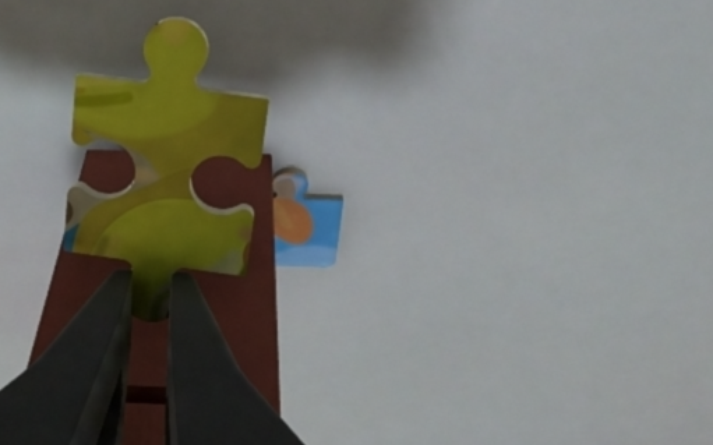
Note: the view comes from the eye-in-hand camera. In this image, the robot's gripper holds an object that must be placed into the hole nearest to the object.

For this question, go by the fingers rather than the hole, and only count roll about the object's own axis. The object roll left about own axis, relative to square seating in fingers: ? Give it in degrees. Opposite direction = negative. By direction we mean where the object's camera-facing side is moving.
+5

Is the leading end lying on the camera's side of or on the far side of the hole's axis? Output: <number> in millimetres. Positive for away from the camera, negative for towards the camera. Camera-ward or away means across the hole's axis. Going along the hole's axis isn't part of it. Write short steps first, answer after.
Leading end at [148, 318], hole at [156, 395]
Gap along the axis ≈ 27.9 mm
Pushed straight in, it lands at [159, 404]
Its miss has a component of 9.5 px towards the camera
Scale that way ≈ 5.44 px/mm
Offset = 9.5 / 5.44 = 1.7 mm
Answer: -1.7

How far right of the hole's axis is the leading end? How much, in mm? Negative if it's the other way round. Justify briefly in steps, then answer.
Leading end at [148, 318], hole at [156, 395]
Gap along the axis ≈ 27.9 mm
Pushed straight in, it lands at [159, 404]
Its miss has a component of 1.3 px right
Scale that way ≈ 5.42 px/mm
Offset = 1.3 / 5.42 = 0.2 mm
Answer: +0.2

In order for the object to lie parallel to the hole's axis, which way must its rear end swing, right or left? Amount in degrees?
11 deg left

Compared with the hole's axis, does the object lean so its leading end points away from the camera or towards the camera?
towards

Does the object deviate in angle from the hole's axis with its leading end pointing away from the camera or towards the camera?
towards

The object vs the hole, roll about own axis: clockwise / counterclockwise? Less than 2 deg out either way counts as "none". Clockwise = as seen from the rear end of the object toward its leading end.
clockwise

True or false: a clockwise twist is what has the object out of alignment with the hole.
True
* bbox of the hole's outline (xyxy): [74, 383, 238, 407]
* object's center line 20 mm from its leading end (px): [160, 204]
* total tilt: 24 deg
